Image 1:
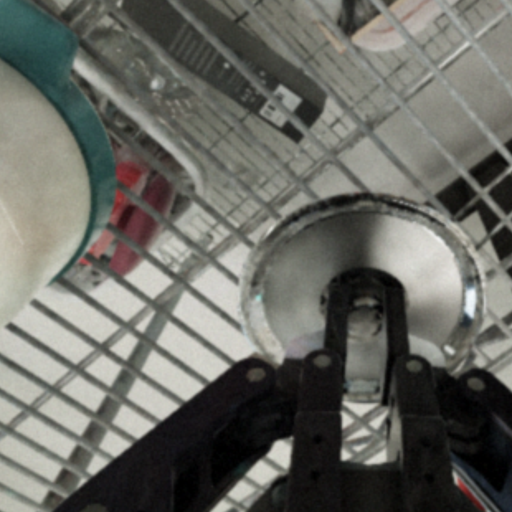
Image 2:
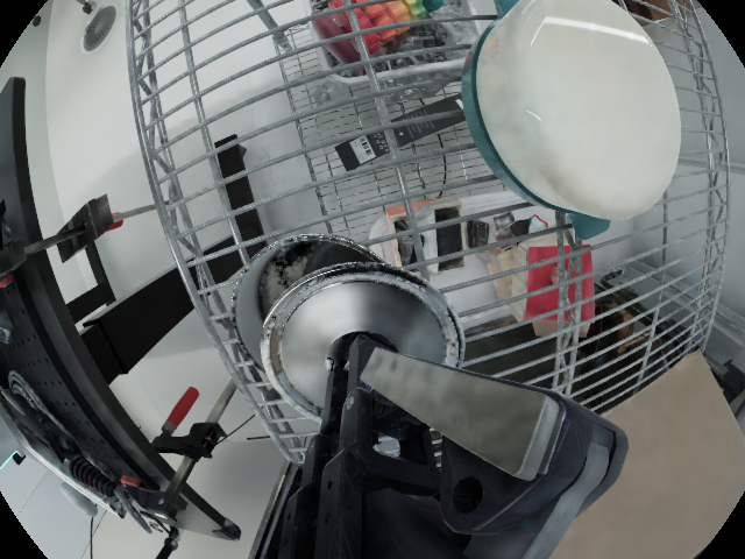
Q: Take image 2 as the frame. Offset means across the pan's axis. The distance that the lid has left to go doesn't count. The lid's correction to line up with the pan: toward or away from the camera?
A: Toward
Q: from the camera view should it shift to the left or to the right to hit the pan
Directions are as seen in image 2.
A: to the left
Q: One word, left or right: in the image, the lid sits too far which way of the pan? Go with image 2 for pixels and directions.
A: right
